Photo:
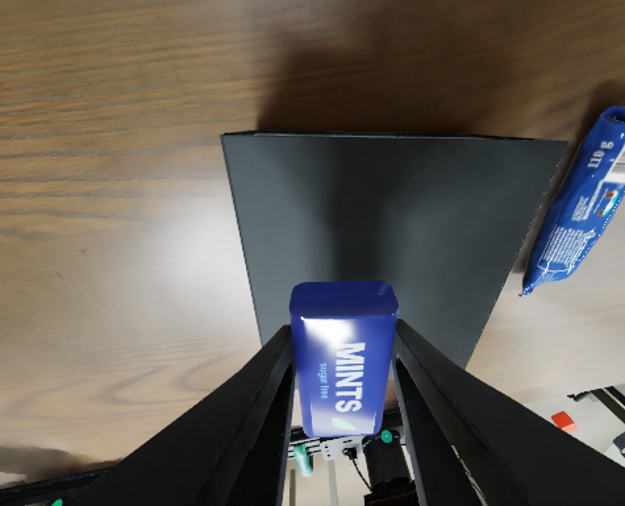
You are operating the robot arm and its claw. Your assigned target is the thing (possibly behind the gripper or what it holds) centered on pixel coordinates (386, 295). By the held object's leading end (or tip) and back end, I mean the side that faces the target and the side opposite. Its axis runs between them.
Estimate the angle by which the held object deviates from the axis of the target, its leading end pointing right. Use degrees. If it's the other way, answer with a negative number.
4
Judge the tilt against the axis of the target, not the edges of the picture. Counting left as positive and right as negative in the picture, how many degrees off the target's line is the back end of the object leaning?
4°
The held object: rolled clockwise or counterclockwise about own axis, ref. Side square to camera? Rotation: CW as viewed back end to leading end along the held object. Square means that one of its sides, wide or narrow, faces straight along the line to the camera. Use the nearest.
clockwise
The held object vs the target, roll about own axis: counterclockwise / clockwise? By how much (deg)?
1 degree counterclockwise
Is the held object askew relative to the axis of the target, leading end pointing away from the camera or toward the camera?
away
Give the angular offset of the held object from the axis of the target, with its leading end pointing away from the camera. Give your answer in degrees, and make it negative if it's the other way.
4
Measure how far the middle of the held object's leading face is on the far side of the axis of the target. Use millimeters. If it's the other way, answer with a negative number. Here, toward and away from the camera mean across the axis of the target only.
-22.7
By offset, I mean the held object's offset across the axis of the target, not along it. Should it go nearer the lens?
No
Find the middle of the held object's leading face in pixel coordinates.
(340, 345)
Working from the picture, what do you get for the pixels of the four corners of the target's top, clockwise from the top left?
(217, 133), (572, 140), (465, 371), (269, 393)
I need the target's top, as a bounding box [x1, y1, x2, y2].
[217, 133, 572, 393]
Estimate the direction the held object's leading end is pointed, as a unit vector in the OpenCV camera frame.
[-0.04, -0.45, 0.89]
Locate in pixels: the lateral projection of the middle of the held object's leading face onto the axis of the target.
(413, 352)
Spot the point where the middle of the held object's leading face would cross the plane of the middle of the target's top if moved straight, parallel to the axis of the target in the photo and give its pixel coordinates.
(331, 286)
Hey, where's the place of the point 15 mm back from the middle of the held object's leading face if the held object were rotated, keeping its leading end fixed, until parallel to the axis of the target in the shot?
(345, 374)
